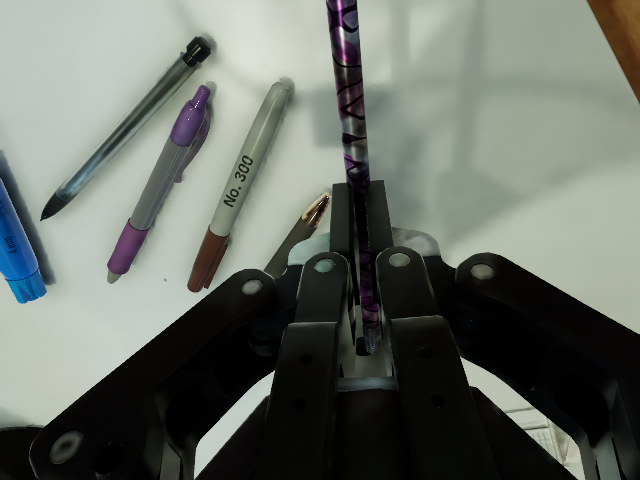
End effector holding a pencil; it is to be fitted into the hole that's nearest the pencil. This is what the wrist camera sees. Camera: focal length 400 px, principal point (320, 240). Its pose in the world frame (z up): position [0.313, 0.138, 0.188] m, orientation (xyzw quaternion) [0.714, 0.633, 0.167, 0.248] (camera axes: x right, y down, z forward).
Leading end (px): (373, 348)
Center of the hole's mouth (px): (363, 346)
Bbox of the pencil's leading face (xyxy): [364, 340, 382, 355]
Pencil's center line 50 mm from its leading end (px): (366, 269)
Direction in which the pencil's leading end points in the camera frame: [0.14, 0.78, 0.61]
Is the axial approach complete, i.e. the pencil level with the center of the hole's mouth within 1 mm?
Yes
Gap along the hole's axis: 0.4 mm
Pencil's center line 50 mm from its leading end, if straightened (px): (365, 263)
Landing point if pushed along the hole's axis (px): (373, 348)
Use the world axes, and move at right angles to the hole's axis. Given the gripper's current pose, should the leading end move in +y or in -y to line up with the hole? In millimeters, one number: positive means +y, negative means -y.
-4.8
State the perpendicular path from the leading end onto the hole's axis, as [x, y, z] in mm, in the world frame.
[0.0, -4.8, -1.7]
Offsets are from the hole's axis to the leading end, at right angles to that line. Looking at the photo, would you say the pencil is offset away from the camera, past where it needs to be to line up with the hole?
No
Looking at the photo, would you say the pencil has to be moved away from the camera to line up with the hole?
Yes
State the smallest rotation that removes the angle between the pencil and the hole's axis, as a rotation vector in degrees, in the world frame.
[0, -4, 0]
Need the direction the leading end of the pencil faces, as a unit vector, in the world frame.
[1.00, -0.01, -0.07]
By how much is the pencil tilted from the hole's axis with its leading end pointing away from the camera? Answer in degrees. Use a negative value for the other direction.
3.8
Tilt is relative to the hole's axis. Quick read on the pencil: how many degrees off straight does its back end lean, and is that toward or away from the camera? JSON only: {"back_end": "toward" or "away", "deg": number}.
{"back_end": "toward", "deg": 3.8}
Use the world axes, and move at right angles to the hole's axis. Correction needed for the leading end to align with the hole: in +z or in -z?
-z
